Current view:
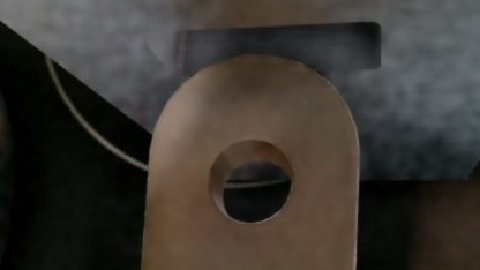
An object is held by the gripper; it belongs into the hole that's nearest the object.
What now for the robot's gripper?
Roll the object 5° anticlockwise, as seen from its back end. Shift the object 2.6 mm toward the viewer. Then slide it straight in.
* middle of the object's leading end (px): (261, 67)
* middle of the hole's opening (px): (265, 51)
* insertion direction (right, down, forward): [0.04, -0.94, 0.34]
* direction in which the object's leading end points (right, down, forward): [0.04, -0.93, 0.35]
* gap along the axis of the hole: 0.6 mm
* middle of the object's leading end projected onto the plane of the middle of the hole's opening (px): (261, 62)
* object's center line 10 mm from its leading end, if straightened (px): (256, 161)
